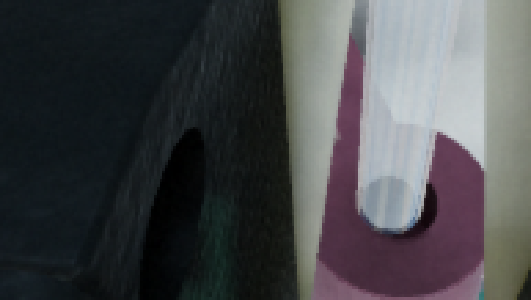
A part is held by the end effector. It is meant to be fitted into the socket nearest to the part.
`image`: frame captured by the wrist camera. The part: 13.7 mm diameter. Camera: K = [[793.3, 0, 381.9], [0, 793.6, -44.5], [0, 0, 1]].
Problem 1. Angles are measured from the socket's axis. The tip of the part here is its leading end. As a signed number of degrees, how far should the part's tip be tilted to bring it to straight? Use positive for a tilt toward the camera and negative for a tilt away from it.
+5°
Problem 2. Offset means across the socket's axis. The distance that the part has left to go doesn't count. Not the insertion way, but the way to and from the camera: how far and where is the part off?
1 mm too close to the camera
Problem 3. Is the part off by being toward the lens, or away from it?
Toward the lens, 1 mm.
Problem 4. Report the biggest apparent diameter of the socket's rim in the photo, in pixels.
77
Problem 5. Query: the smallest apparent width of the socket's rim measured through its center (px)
69
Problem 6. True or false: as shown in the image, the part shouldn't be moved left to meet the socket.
True
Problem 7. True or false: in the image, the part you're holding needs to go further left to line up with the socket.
False
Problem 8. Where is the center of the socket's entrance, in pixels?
(399, 202)
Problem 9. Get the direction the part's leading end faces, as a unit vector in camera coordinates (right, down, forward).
[-0.05, 0.67, 0.74]
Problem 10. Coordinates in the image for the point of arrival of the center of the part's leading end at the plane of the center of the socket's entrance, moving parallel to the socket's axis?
(389, 207)
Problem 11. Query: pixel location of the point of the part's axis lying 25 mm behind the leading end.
(396, 143)
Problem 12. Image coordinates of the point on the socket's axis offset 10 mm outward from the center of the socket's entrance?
(402, 176)
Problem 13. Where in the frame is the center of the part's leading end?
(389, 202)
